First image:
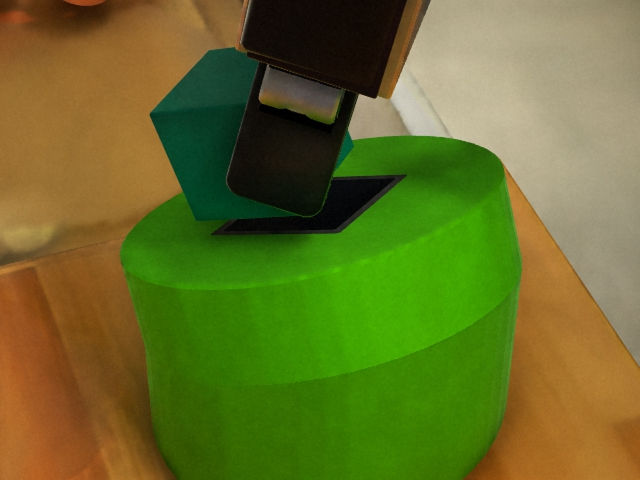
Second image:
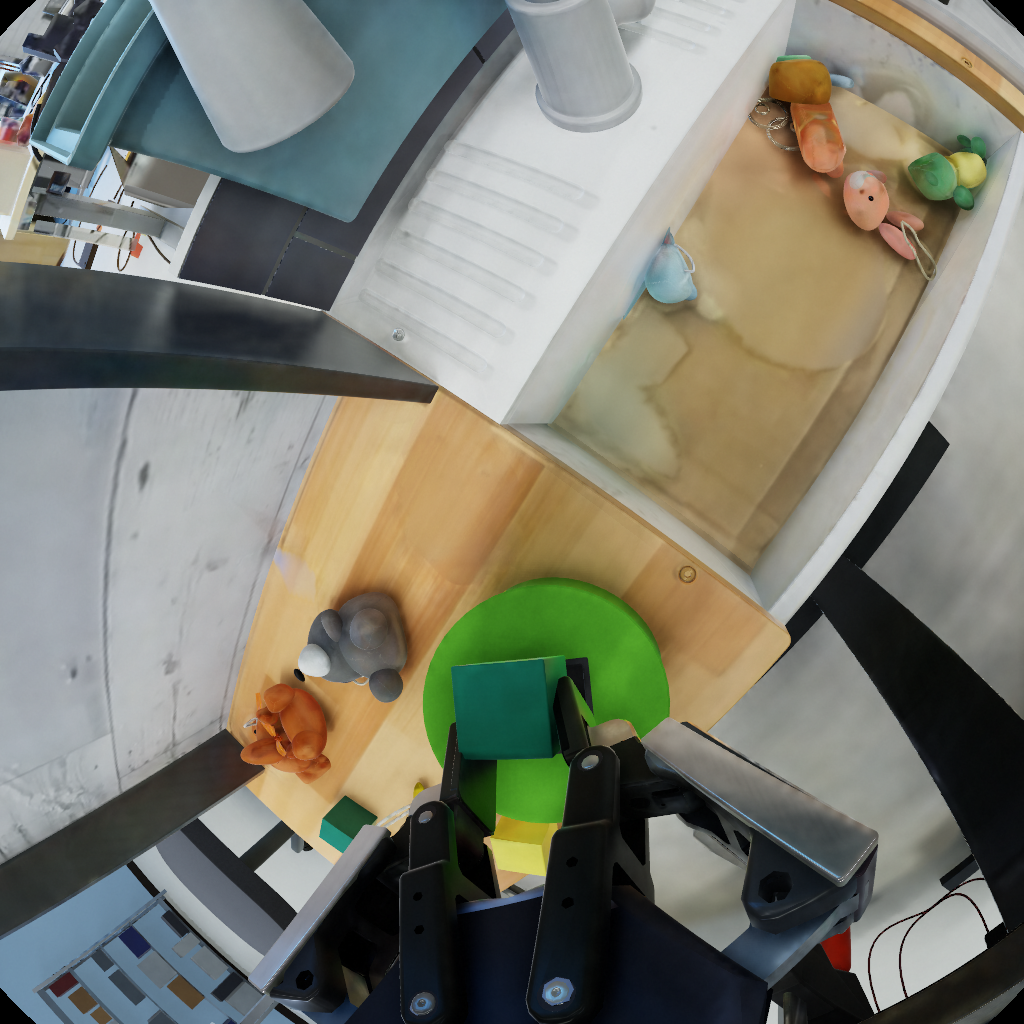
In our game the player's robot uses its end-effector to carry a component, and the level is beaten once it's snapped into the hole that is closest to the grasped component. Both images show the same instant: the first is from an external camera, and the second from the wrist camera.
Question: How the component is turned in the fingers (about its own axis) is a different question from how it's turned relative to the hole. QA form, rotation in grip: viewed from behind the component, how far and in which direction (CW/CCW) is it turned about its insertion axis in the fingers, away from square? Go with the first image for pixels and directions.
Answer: 18° CW

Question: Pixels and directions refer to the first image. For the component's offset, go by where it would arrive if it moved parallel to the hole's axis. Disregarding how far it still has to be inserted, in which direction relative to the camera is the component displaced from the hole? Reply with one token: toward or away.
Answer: toward

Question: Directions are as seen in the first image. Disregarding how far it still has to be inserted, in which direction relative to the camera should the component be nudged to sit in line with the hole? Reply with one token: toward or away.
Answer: away

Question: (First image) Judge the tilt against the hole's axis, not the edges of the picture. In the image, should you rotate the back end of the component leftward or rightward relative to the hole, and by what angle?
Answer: Rightward, 8°

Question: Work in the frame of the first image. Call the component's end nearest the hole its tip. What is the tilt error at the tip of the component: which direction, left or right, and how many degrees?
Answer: Right, 8°

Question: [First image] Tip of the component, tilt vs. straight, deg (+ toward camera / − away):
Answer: -8°

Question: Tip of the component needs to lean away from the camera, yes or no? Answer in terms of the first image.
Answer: No

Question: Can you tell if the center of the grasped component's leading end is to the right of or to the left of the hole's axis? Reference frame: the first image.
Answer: Left

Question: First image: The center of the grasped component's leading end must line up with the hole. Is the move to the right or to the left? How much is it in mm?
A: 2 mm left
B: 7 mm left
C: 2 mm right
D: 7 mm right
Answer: D
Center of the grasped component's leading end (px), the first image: (275, 184)
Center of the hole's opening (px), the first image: (309, 204)
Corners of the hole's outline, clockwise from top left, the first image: (222, 231), (286, 181), (396, 178), (335, 229)
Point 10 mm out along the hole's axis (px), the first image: (300, 164)
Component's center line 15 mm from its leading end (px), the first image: (253, 128)
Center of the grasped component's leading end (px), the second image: (528, 700)
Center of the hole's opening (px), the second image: (544, 709)
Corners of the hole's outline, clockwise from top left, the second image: (498, 671), (582, 663), (590, 744), (506, 751)
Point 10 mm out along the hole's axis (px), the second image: (542, 713)
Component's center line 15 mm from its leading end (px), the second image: (514, 705)
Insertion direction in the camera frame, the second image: [0.13, 0.24, 0.96]
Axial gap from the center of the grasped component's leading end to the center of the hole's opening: 7 mm
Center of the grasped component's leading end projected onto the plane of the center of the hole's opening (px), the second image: (530, 697)
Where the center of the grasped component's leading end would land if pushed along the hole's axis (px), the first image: (282, 212)
